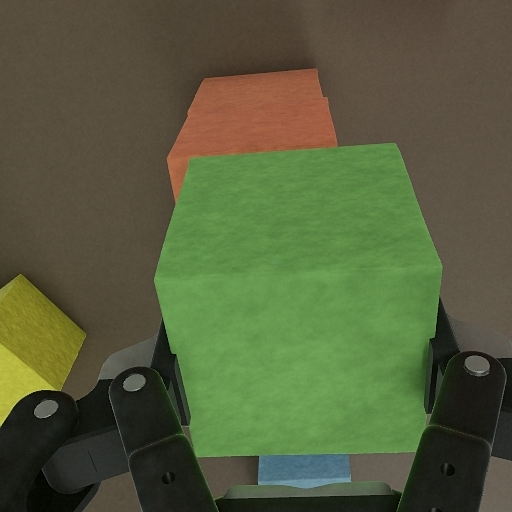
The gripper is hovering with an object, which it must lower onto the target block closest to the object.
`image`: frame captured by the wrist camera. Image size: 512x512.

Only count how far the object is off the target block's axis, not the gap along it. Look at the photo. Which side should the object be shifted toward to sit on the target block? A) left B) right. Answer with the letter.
A
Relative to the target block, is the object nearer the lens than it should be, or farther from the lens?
Nearer
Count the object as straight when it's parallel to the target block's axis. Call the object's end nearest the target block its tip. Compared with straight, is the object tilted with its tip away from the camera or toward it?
It's tilted with its tip toward the camera.
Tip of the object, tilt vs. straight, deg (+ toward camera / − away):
5°
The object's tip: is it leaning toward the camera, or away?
toward
